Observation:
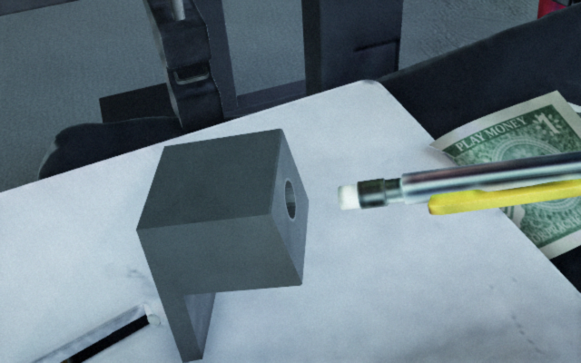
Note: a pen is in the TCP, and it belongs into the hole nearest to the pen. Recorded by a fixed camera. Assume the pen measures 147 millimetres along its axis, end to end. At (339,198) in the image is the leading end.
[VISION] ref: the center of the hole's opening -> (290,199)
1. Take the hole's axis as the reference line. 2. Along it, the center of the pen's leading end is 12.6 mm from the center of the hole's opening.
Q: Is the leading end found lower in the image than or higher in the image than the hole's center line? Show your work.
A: Leading end at (339,198), hole at (290,199)
Gap along the axis ≈ 12.6 mm
Pushed straight in, it lands at (292,203)
Its miss has a component of 4.6 px toward the bottom of the picture
Scale that way ≈ 3.83 px/mm
Offset = 4.6 / 3.83 = 1.2 mm
Answer: lower
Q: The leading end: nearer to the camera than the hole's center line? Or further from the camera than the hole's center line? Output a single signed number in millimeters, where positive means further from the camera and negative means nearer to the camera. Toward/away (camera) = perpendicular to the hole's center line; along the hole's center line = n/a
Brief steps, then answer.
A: Leading end at (339,198), hole at (290,199)
Gap along the axis ≈ 12.6 mm
Pushed straight in, it lands at (292,203)
Its miss has a component of 1.4 px further from the camera
Scale that way ≈ 0.96 px/mm
Offset = 1.4 / 0.96 = 1.5 mm
Answer: 1.5
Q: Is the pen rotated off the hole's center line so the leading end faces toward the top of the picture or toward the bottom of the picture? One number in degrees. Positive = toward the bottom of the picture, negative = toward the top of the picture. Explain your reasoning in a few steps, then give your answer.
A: Leading end at (339,198)
50 mm back along its center line: (547,171)
If it were straight, that would be at (547,173)
The difference has a component of 2.1 px toward the top of the picture
At about 4.25 px/mm, that's 2.1 / 4.25 = 0.5 mm
Its tail end leans asin(0.5 / 50) = 1° that way, so its leading end points toward the bottom of the picture
Answer: 1
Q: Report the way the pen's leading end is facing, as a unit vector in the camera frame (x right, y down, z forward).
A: [-0.96, 0.13, 0.25]
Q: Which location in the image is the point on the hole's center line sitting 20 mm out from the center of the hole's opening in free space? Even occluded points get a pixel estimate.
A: (366,190)
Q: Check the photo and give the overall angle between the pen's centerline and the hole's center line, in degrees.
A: 1°
